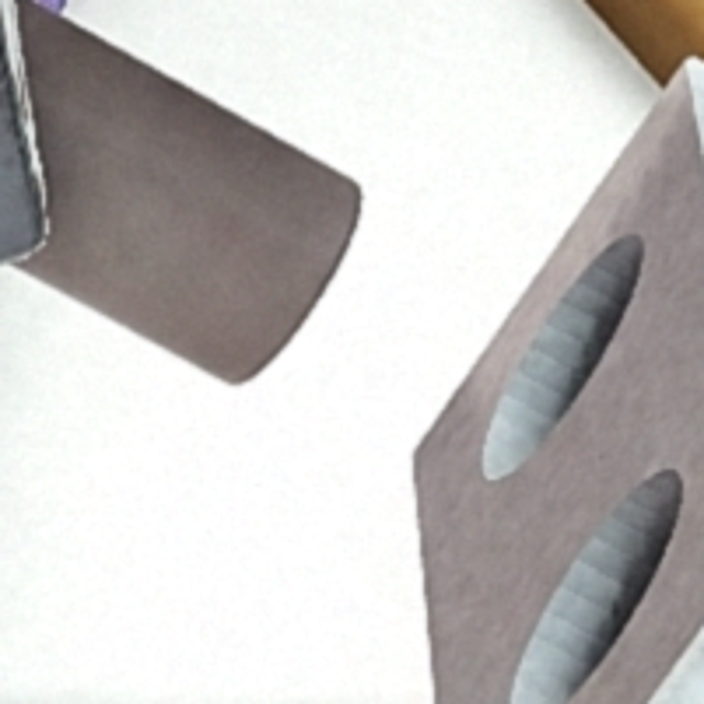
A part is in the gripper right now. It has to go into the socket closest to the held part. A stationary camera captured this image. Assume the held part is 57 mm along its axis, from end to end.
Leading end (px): (299, 287)
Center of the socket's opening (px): (562, 356)
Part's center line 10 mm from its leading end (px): (169, 216)
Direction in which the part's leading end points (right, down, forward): [0.84, 0.45, 0.32]
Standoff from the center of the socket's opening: 18.2 mm
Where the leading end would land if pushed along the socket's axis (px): (534, 415)
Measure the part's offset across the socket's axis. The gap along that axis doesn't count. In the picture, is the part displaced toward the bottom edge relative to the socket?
Yes
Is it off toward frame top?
No
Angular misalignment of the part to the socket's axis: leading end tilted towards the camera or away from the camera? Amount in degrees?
1° away
